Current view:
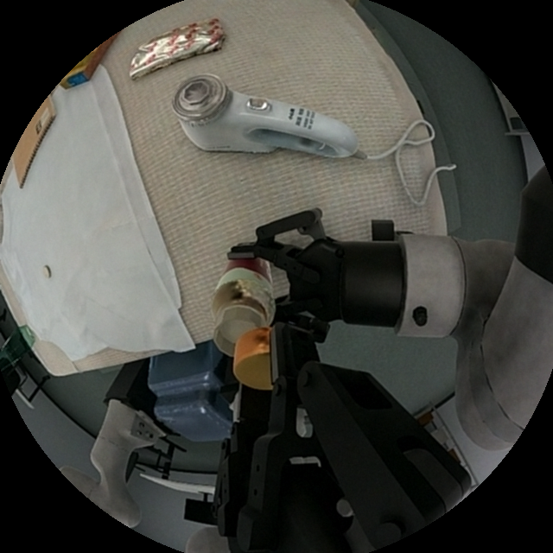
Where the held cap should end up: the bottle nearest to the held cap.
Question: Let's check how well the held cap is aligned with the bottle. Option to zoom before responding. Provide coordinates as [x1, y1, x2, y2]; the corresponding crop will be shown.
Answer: [180, 250, 380, 450]
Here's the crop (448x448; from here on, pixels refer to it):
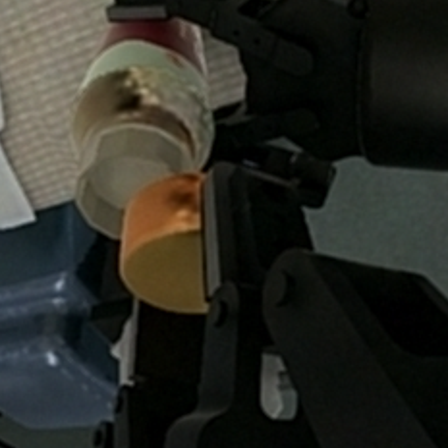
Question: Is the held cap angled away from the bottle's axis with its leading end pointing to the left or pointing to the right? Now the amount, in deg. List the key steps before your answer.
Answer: Leading end at [196, 224]
10 mm back along its center line: [197, 251]
If it were straight, that would be at [197, 249]
The difference has a component of 0.2 px to the left
At about 3.75 px/mm, that's 0.2 / 3.75 = 0.1 mm
Its back end leans asin(0.1 / 10) = 1° that way, so its leading end points to the right
Final answer: 1° right
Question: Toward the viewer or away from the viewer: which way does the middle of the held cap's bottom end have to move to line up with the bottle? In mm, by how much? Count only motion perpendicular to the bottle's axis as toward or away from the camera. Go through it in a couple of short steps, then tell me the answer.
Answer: Leading end at [196, 224], bottle at [133, 201]
Gap along the axis ≈ 7.6 mm
Pushed straight on, it lands at [195, 207]
Its miss has a component of 3.3 px away from the viewer
Scale that way ≈ 2.54 px/mm
Offset = 3.3 / 2.54 = 1.3 mm
Final answer: 1.3 mm toward
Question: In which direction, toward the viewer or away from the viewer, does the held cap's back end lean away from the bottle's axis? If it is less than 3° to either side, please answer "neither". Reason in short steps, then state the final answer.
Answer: If it were straight, the held cap would be seen about 43° from end-on
It's seen about 48° from end-on
Its back end leans 48 - 43 = 5° away from the viewer, so its leading end points toward the viewer
Final answer: away
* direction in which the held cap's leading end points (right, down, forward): [-0.06, -0.46, 0.89]
